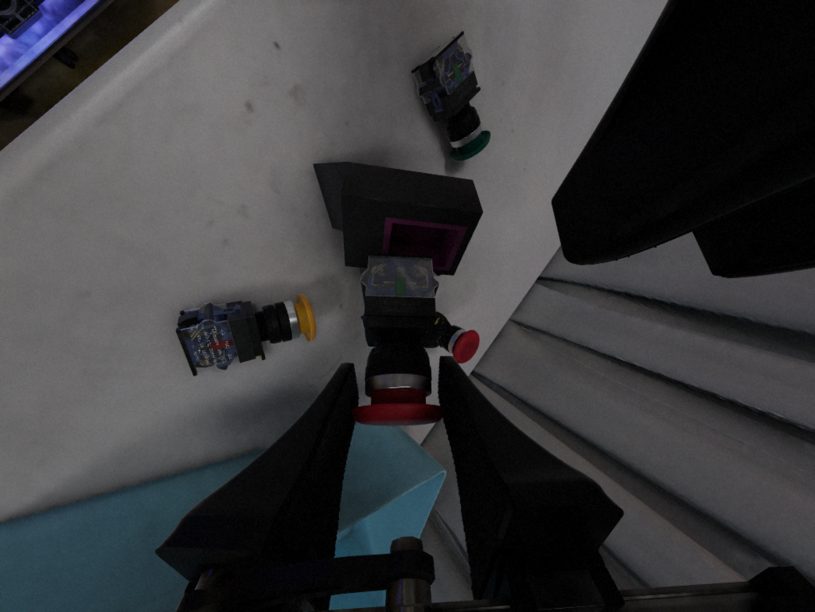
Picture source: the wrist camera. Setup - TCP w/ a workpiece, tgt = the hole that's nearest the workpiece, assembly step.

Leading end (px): [399, 271]
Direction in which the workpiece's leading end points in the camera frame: [-0.01, -0.88, 0.47]
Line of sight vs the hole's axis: 42.8°
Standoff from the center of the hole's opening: 21 mm
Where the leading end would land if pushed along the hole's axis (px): [398, 244]

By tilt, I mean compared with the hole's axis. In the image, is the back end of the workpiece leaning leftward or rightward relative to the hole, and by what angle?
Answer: Leftward, 1.8°

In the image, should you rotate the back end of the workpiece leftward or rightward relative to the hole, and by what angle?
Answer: Rightward, 1.8°

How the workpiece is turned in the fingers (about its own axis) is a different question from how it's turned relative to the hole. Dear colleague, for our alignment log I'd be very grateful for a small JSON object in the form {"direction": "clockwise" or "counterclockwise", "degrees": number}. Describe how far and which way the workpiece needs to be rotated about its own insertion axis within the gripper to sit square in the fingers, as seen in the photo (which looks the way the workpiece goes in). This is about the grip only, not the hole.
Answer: {"direction": "counterclockwise", "degrees": 5.7}

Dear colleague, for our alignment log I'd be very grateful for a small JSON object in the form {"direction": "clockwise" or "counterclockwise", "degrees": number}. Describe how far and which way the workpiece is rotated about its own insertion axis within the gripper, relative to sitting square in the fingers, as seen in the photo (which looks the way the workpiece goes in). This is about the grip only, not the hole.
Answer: {"direction": "clockwise", "degrees": 5.7}

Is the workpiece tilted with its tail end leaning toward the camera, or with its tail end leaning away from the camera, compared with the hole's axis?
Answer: Away

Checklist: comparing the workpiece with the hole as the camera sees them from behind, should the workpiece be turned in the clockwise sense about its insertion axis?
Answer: Yes

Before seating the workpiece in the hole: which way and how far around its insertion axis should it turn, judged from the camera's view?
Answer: clockwise 4.9°

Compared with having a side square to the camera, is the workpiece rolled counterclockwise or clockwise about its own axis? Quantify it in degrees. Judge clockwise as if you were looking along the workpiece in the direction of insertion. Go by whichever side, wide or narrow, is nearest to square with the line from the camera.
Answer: Clockwise, 2.4°
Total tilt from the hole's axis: 6.6°
